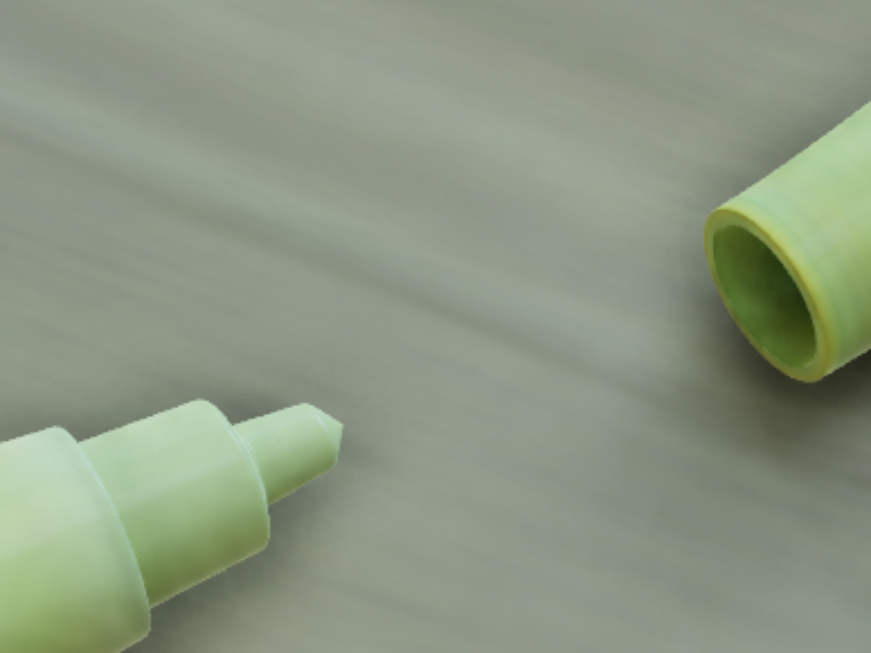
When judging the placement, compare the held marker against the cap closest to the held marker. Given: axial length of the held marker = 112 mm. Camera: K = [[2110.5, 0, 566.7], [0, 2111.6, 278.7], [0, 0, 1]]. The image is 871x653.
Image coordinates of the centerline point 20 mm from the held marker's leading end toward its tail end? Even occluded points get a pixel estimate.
(89, 536)
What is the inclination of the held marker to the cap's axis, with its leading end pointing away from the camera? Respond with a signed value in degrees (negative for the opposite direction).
5
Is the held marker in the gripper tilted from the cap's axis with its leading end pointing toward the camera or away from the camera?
Away
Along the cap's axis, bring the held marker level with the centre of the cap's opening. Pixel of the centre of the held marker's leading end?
(710, 206)
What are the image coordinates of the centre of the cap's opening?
(763, 296)
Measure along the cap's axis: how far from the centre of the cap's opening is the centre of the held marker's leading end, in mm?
34.1 mm
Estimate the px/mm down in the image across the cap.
12.7
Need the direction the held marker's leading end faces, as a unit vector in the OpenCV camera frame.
[0.84, -0.36, 0.42]
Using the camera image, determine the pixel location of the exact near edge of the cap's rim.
(793, 280)
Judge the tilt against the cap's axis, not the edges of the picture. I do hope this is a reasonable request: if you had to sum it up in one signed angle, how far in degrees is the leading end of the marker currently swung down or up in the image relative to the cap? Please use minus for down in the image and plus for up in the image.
-7°
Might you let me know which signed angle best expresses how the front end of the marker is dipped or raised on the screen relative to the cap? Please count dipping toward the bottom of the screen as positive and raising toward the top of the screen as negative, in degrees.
+7°
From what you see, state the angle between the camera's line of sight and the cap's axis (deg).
66 degrees
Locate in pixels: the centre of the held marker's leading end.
(343, 425)
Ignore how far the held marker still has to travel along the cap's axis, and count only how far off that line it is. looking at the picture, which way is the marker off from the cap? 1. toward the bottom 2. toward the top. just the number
2
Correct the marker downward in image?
Yes
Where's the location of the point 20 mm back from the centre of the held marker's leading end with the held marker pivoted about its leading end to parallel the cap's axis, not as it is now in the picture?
(101, 568)
